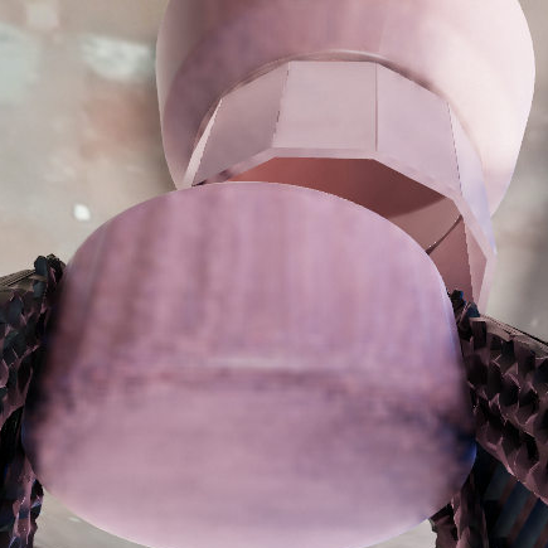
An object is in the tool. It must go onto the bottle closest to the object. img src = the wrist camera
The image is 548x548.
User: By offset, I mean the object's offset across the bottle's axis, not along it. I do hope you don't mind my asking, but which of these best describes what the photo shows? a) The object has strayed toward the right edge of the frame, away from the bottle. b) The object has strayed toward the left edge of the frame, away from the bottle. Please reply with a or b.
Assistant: b

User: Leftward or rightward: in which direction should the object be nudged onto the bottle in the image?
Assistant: Rightward

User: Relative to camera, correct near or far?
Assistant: Near

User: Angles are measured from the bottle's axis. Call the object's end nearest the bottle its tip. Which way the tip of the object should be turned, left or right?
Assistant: It should be turned to the right.
